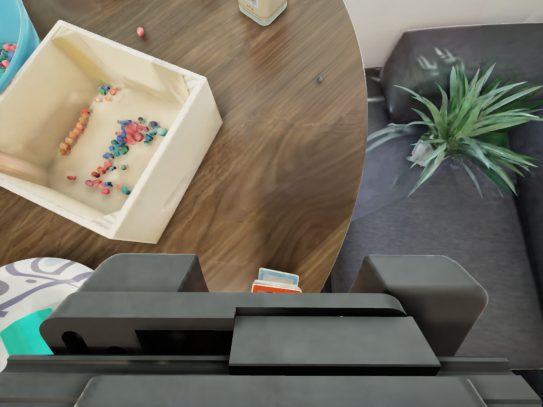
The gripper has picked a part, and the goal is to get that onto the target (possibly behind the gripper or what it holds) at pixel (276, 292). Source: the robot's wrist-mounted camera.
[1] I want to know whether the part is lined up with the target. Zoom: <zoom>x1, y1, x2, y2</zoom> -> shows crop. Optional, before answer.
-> <zoom>210, 240, 330, 360</zoom>
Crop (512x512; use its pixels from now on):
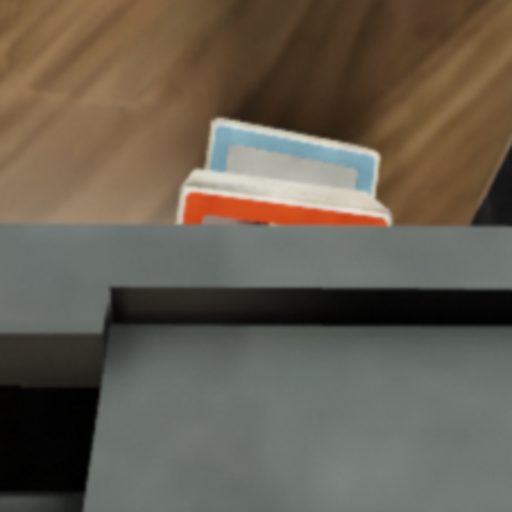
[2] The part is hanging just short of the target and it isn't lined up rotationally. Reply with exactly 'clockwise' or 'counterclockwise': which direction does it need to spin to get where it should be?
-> clockwise
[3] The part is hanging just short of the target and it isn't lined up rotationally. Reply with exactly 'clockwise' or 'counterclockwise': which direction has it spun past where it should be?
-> counterclockwise
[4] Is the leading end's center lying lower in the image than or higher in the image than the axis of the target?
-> lower
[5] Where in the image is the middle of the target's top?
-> (284, 222)
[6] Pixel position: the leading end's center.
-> (269, 275)
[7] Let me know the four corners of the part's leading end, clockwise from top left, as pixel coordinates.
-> (191, 167), (370, 190), (350, 387), (166, 363)
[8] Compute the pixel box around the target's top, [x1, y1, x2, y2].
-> [186, 124, 380, 325]
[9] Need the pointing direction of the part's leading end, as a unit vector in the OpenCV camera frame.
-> [0.00, 0.19, 0.98]
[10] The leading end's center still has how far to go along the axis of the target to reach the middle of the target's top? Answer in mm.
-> Can't tell exactly from nearly end-on: probably 0 to 10 mm. A look from the side would settle it.
